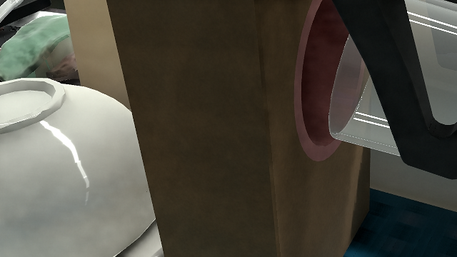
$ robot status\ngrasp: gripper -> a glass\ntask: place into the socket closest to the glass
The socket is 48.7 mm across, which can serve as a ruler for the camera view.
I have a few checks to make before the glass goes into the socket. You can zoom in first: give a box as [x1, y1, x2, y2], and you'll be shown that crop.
[217, 0, 457, 240]
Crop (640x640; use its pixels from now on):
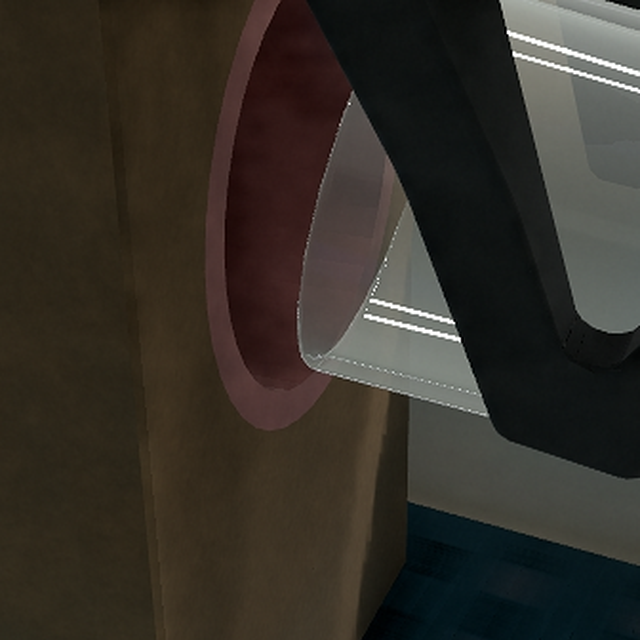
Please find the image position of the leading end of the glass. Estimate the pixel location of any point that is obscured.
[376, 167]
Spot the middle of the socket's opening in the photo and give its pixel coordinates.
[315, 178]
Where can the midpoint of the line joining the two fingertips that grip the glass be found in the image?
[615, 305]
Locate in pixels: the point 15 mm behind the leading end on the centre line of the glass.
[509, 204]
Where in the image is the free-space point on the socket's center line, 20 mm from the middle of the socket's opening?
[496, 199]
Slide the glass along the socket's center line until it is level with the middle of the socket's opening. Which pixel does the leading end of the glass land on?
[331, 162]
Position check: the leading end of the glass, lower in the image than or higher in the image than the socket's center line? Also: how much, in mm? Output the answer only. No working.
2 mm higher
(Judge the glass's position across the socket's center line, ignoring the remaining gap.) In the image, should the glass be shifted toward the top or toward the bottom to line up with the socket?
Toward the bottom
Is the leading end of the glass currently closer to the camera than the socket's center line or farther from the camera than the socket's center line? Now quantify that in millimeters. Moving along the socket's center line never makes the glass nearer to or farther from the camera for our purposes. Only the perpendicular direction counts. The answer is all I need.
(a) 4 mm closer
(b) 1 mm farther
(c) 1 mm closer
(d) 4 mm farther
d
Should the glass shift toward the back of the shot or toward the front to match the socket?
Toward the front
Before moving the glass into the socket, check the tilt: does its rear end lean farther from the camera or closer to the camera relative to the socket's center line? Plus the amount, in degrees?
5.4° farther
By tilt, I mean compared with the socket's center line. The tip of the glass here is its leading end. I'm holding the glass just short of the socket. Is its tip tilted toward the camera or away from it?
Toward the camera.
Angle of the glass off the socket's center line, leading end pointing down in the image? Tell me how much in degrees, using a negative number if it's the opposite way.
-9.1
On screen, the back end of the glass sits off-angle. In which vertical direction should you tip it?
Up
